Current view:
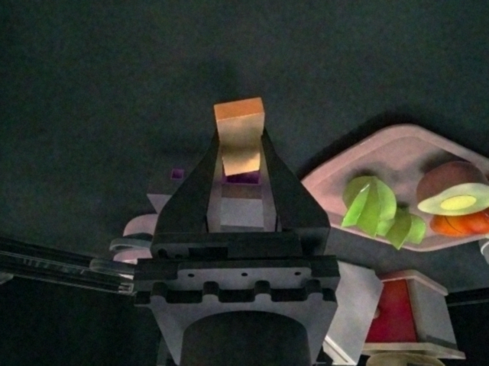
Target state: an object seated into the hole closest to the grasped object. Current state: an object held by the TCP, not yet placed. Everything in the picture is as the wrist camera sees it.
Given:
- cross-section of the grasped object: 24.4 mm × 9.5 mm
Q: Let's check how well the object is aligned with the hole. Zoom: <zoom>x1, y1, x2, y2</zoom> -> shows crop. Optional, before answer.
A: <zoom>130, 40, 290, 200</zoom>
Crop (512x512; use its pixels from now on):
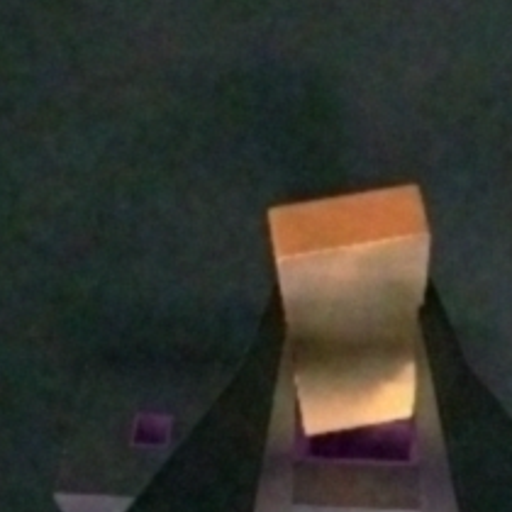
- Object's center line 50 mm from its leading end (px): [351, 299]
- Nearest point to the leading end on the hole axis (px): [356, 396]
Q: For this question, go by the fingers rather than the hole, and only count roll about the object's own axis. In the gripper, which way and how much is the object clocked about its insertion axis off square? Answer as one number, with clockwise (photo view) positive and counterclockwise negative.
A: -10°
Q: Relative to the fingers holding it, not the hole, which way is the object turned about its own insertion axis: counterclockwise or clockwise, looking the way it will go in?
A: Counterclockwise
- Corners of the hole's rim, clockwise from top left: [307, 418], [411, 423], [410, 461], [303, 456]
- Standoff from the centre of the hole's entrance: 19 mm
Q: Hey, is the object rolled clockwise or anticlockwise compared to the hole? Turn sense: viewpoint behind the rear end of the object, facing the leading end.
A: Anticlockwise
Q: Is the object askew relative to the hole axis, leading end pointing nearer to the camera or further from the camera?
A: Further
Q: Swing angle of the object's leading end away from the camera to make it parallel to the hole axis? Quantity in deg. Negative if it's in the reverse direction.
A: -11
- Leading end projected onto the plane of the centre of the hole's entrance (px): [357, 450]
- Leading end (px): [355, 407]
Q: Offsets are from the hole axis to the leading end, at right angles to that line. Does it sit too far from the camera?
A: No.
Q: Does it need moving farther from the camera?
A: Yes.
